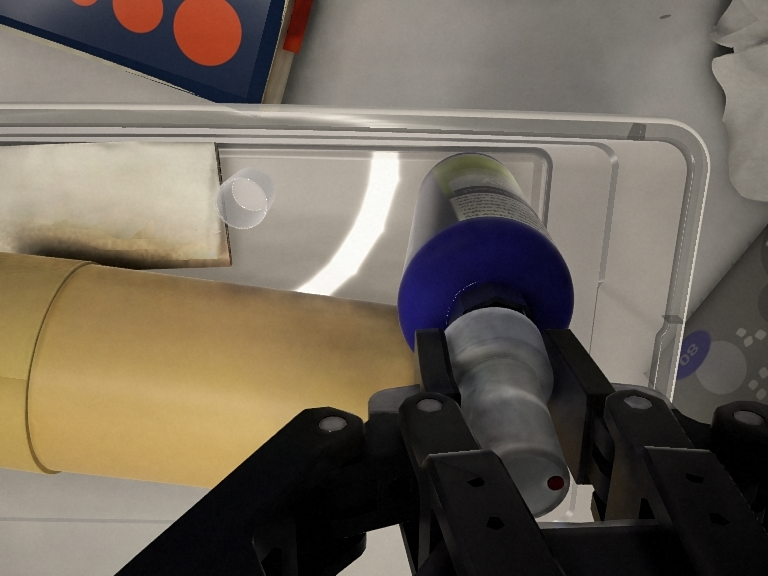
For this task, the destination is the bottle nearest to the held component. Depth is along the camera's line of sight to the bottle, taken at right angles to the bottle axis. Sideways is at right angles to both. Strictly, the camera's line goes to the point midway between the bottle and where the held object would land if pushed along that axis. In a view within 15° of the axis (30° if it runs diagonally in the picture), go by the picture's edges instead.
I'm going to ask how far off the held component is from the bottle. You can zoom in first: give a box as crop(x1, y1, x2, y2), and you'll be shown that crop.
crop(350, 180, 700, 530)
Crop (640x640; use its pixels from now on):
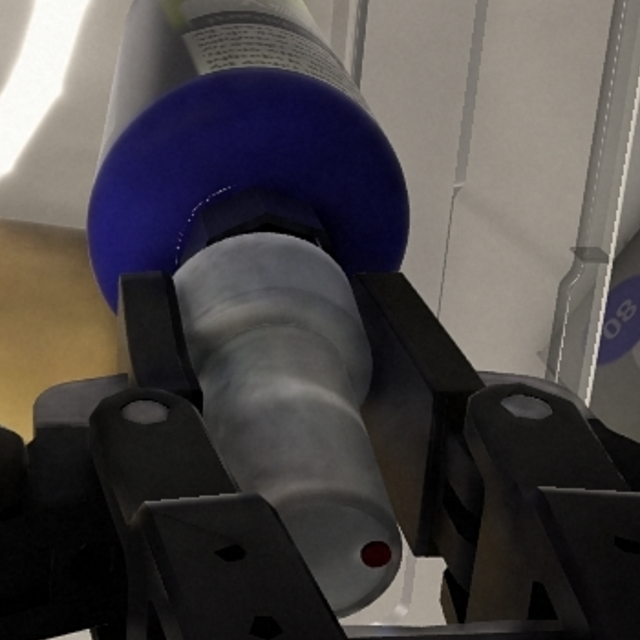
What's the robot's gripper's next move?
Swing the held component's rear end 8° toward the viewer, pivoting on its leading end. Move the held component 3 mm to the right and 3 mm toward the viewer. Then guide it straight on.
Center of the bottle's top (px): (268, 288)
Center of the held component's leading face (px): (254, 318)
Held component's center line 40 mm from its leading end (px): (316, 512)
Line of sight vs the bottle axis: 25°
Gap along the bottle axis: 2 mm
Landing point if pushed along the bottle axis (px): (252, 311)
